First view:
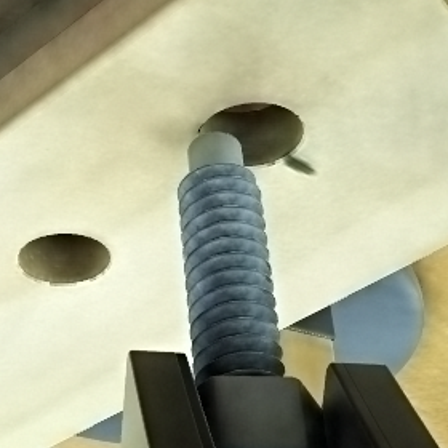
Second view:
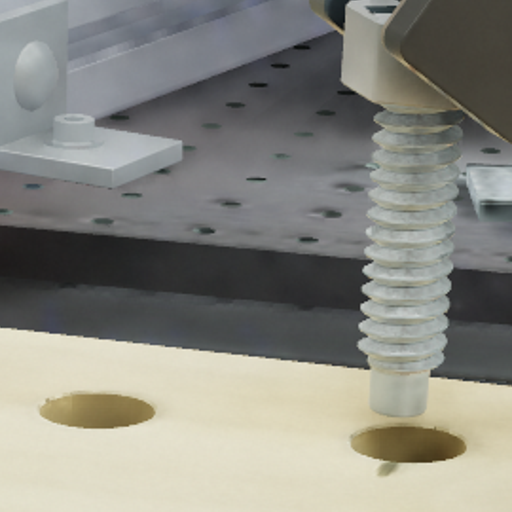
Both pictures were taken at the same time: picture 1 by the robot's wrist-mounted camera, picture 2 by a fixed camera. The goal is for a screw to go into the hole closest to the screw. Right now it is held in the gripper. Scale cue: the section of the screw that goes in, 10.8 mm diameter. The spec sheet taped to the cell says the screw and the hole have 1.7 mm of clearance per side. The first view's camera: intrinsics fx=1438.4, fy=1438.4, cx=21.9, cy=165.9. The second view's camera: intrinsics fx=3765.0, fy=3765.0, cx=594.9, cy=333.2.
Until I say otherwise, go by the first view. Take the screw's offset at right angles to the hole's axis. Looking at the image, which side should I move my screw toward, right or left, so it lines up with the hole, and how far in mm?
Right, 5.2 mm
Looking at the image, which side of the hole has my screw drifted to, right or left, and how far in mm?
Left, 5.2 mm
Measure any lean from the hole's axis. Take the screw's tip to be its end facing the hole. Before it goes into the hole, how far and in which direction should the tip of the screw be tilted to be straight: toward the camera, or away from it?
2.0° toward the camera
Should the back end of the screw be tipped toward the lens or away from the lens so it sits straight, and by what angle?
Away from the lens, 2.0°
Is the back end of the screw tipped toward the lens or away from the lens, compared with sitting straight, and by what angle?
Toward the lens, 2.0°
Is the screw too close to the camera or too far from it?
Too close
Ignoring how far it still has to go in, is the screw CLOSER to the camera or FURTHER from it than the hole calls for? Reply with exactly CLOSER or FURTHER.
CLOSER
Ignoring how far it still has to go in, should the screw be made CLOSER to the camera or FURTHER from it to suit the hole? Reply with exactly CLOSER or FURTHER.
FURTHER
